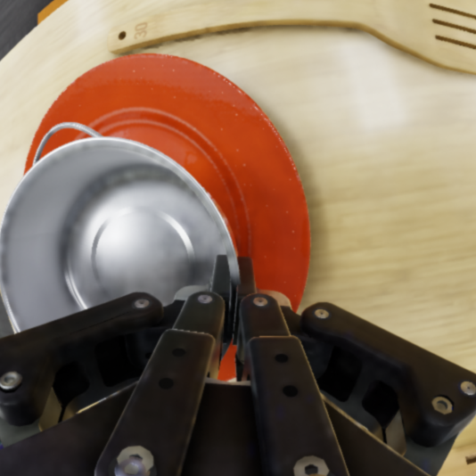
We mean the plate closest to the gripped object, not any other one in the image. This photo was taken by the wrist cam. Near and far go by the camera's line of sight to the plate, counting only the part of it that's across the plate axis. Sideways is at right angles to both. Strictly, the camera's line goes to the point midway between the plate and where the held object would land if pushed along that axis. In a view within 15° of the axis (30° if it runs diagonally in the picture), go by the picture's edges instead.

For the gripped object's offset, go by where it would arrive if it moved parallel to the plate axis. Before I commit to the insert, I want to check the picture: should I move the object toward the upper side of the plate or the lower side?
Move it toward the upper side in the picture.
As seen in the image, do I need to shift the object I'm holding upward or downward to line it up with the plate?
upward
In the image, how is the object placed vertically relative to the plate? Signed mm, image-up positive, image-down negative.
-20.1 mm
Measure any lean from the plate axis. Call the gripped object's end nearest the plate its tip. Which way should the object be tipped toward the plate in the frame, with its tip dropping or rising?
rising
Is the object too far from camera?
No
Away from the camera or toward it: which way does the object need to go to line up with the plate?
away
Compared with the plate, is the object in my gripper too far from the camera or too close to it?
It's too close to the camera.
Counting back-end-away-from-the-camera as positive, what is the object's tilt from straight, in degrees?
-16 degrees
